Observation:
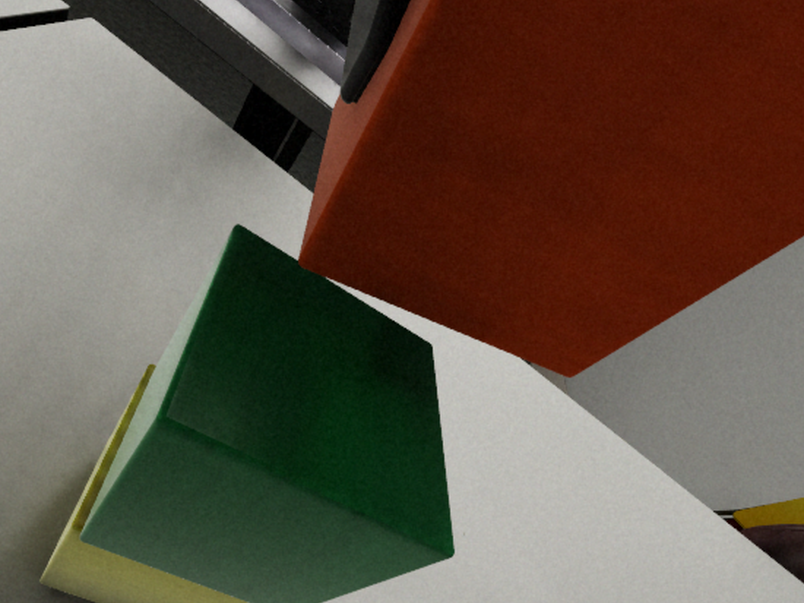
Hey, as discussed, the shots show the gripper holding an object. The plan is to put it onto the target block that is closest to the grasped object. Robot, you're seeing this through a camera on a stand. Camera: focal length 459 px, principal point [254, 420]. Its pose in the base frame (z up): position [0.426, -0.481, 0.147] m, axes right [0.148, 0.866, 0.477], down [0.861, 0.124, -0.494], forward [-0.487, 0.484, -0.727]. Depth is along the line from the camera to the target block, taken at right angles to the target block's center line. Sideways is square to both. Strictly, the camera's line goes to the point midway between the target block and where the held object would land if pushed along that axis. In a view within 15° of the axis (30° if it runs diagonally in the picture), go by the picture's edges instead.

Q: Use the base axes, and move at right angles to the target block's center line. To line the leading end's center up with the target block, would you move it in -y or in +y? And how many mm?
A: -y, 17.7 mm

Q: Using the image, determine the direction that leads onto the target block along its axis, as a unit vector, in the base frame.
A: [0.00, 0.00, -1.00]

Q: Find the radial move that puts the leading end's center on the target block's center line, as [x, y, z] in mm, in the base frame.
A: [23.2, -17.7, 0.0]

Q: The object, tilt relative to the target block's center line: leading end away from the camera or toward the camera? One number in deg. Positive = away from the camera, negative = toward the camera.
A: +10.6

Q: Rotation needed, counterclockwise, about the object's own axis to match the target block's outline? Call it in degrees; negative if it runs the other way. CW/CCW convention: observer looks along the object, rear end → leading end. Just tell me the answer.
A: -1.3

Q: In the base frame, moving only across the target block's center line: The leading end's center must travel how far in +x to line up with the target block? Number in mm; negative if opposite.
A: +23.2

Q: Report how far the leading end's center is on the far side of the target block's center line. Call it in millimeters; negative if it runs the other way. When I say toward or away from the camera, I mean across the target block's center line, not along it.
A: +28.9

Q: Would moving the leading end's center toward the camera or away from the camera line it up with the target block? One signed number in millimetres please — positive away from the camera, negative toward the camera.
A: -28.9

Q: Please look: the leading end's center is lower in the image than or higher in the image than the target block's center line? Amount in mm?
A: higher, 4.6 mm

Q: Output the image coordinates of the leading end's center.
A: [438, 231]

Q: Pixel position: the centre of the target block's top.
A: [335, 370]

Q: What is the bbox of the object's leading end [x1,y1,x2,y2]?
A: [294, 110, 570, 381]

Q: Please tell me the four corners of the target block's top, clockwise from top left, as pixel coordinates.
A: [236, 218], [435, 343], [460, 560], [154, 419]

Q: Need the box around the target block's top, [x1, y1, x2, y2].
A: [154, 218, 460, 560]

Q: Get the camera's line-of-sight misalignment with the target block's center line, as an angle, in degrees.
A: 54.8°

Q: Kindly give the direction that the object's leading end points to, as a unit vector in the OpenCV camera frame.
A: [-0.30, 0.46, 0.83]

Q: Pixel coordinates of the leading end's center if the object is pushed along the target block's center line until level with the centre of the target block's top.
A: [374, 297]

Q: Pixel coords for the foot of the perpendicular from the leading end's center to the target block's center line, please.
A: [411, 298]

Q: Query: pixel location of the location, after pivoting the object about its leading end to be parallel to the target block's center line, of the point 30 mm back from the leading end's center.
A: [604, 60]
